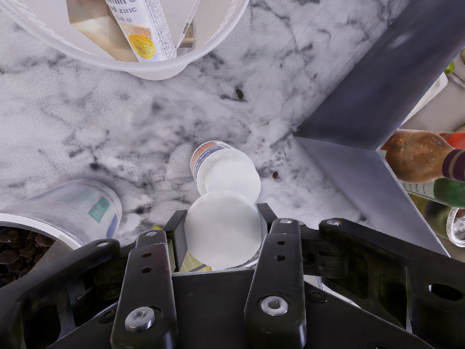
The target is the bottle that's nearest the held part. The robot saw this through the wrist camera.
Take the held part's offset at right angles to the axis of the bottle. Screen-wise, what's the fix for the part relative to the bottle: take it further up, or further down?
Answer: Take it further up on the screen.
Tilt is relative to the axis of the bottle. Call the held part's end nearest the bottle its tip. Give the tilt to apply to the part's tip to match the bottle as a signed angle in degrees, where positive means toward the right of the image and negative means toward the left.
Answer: -13°
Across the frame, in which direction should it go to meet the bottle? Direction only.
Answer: right
